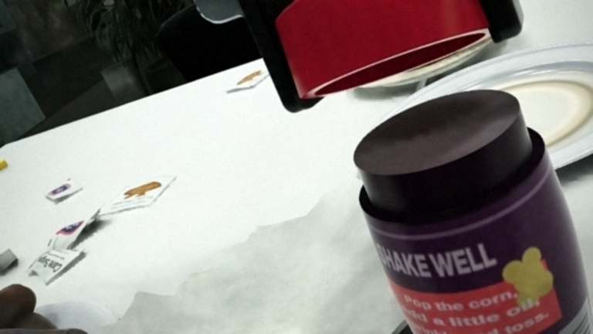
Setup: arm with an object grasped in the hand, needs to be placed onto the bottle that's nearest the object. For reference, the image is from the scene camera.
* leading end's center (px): [398, 65]
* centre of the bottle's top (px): [433, 129]
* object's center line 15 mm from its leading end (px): [378, 6]
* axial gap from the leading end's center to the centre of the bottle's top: 17.9 mm
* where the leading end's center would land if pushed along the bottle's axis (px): [422, 130]
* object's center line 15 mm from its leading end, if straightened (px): [376, 7]
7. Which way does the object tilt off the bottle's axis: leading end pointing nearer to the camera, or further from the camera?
nearer
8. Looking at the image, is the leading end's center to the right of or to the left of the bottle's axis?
left
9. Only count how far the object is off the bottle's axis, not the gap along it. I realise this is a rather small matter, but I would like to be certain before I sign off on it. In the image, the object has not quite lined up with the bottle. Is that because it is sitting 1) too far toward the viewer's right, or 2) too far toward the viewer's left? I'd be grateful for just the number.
2
